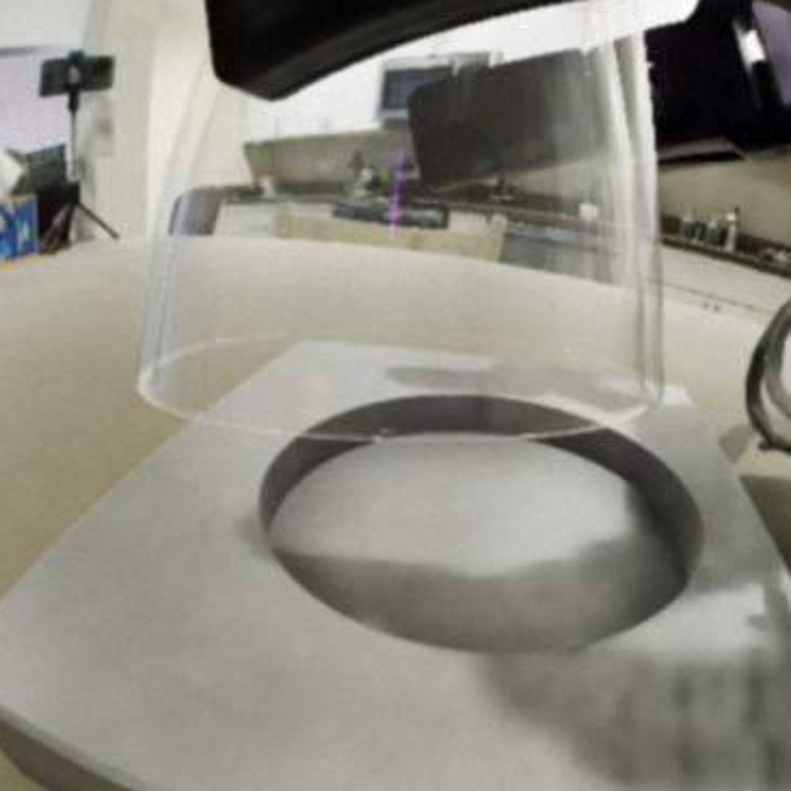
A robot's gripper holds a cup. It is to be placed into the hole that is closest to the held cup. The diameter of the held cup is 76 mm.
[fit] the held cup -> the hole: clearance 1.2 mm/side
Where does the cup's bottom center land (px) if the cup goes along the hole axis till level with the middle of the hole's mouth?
[396, 489]

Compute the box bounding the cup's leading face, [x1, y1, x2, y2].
[134, 329, 662, 445]

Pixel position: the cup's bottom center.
[399, 360]

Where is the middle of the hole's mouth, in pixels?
[485, 479]

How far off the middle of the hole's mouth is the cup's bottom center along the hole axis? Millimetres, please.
22.5 mm

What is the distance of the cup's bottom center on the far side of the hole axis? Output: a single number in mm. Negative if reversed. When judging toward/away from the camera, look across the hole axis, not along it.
-4.7

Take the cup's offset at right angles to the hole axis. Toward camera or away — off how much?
4.7 mm toward the camera.

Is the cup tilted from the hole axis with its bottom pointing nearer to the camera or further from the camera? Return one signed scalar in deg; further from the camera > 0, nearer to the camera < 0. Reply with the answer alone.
-9

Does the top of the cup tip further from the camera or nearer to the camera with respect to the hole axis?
further

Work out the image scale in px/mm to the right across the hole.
5.7

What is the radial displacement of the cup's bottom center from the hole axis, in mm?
15.9
